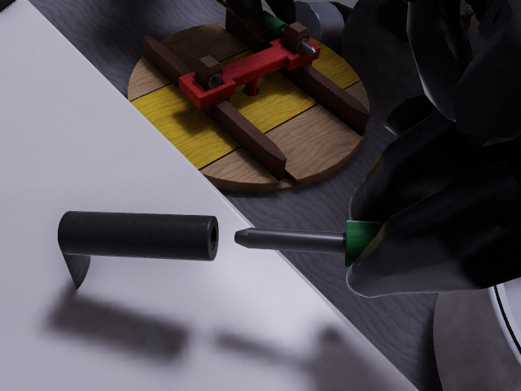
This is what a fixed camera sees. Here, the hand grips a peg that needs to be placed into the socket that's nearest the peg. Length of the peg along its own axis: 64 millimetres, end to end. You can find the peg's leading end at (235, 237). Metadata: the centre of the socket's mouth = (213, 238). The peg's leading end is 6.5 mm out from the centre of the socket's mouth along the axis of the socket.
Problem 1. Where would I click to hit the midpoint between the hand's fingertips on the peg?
(362, 248)
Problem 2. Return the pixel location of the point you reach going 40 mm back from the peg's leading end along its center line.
(349, 243)
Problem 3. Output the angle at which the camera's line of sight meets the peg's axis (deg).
78°
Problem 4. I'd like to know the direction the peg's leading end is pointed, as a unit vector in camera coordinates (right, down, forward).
[-0.99, -0.04, 0.16]
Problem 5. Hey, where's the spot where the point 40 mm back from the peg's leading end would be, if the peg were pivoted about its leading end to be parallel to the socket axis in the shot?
(349, 241)
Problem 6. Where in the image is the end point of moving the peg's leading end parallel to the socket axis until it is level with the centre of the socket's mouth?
(217, 236)
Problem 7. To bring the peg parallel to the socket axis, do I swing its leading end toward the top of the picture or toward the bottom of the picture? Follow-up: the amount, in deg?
down, 1°
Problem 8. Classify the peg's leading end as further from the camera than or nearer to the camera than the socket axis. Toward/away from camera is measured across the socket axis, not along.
further
